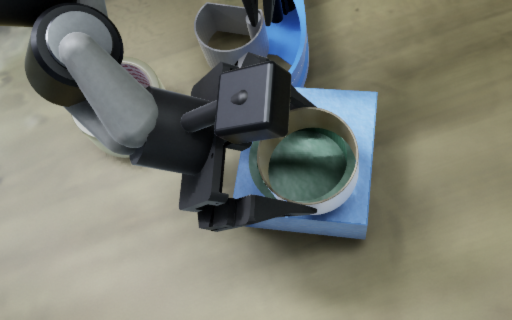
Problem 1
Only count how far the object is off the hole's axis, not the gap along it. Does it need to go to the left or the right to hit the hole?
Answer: left
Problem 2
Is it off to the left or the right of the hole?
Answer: right
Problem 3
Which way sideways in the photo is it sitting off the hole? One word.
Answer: right
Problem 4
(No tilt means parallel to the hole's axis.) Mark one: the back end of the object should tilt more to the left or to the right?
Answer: right
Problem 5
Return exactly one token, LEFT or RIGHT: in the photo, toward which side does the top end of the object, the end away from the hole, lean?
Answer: LEFT
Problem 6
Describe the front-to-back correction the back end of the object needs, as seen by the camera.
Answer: Leaning away from the camera
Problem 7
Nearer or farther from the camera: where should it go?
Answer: farther
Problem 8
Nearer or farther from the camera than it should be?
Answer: nearer
